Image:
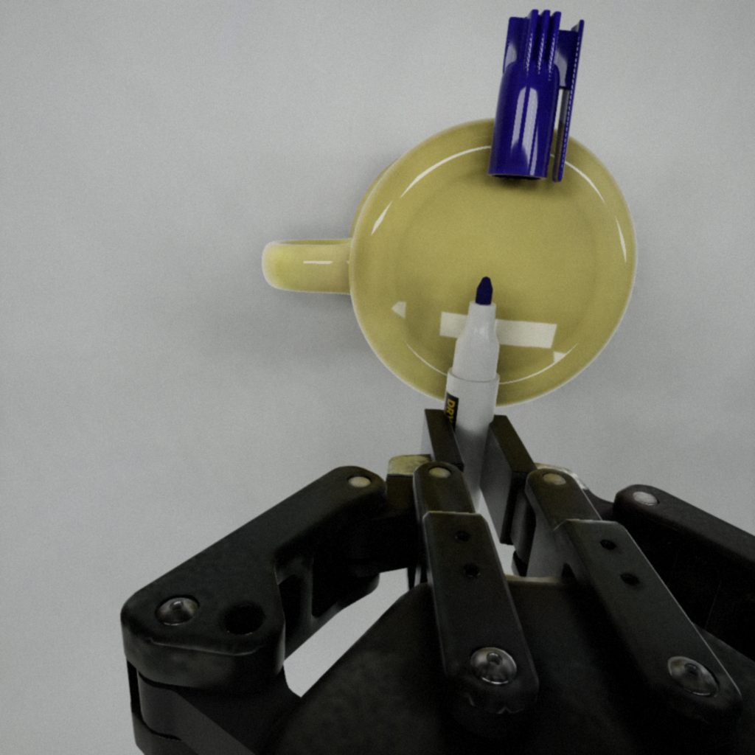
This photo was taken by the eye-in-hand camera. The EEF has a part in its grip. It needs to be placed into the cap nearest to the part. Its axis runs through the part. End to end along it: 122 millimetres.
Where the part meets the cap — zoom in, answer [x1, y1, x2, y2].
[370, 110, 610, 350]
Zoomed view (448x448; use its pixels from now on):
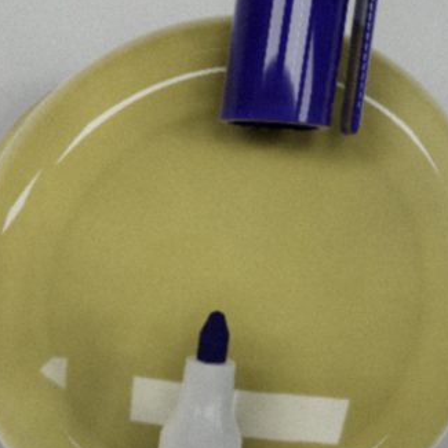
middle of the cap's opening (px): (273, 125)
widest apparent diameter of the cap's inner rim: 93 px
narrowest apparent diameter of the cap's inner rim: 7 px
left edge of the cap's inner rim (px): (227, 122)
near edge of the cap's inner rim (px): (274, 122)
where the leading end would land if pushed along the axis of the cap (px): (243, 119)
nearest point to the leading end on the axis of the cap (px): (247, 308)

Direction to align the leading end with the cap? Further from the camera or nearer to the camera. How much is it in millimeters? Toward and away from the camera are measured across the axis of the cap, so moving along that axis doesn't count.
Unclear from this view: somewhere between 1 mm further and 12 mm further. I'd look again from closer, or from another side.

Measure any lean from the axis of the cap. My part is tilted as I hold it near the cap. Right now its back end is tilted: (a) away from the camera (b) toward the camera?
a
